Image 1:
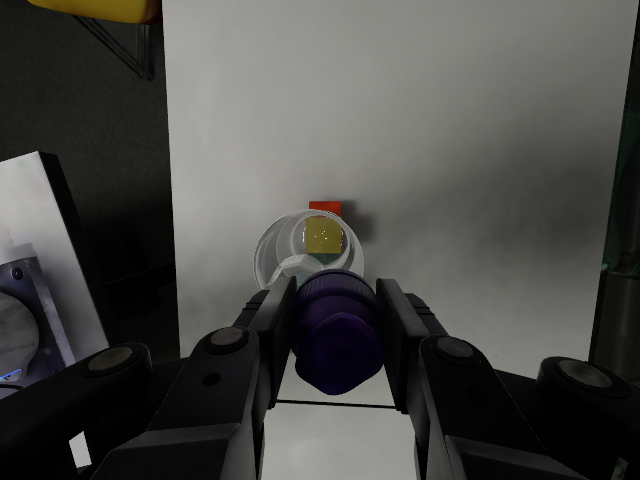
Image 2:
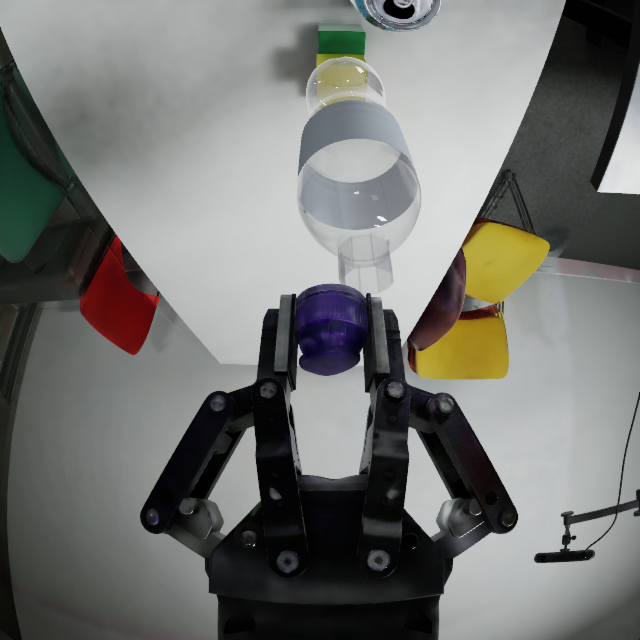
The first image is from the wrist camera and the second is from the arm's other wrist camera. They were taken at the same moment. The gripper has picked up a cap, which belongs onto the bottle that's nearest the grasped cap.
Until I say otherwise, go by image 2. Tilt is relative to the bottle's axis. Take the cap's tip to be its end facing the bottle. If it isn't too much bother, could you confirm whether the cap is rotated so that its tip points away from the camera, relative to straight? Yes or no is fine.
Yes

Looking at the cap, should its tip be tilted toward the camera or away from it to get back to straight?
toward

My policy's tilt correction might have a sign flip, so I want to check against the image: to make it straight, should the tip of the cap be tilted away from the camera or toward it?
The tip should be tilted toward the camera.

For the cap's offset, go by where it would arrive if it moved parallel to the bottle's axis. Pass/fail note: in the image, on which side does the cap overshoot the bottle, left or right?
Left

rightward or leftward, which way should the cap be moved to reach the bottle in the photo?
rightward

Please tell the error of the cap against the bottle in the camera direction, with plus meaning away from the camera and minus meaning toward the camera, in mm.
-3.1 mm

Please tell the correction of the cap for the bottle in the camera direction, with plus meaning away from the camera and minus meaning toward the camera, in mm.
+3.1 mm
